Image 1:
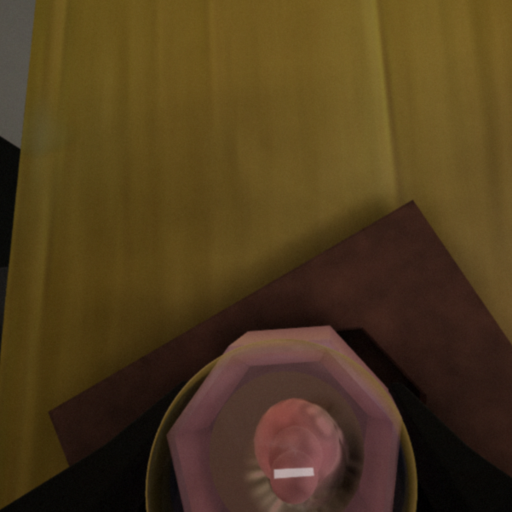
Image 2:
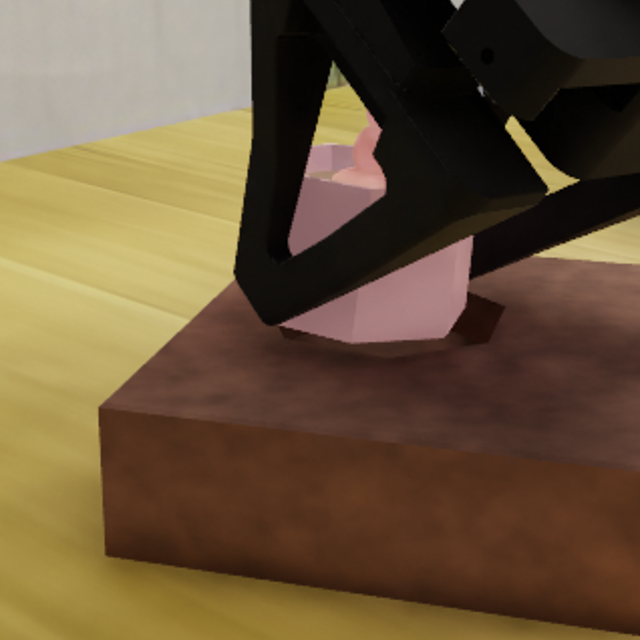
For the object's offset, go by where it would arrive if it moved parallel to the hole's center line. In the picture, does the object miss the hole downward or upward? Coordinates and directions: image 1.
It misses upward in the picture.

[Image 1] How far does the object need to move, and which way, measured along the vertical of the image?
2.4 mm toward the bottom

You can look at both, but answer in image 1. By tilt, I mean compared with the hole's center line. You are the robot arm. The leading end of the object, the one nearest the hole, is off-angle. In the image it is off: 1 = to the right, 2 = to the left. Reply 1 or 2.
2

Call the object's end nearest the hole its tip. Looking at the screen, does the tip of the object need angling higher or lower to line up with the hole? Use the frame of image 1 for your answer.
Lower

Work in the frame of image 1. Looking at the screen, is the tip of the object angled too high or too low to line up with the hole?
Too high

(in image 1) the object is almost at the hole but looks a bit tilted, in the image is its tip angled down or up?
its tip is angled up.

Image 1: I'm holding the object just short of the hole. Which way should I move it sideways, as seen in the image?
Right.

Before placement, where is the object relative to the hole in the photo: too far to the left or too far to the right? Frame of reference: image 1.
It's too far to the left.
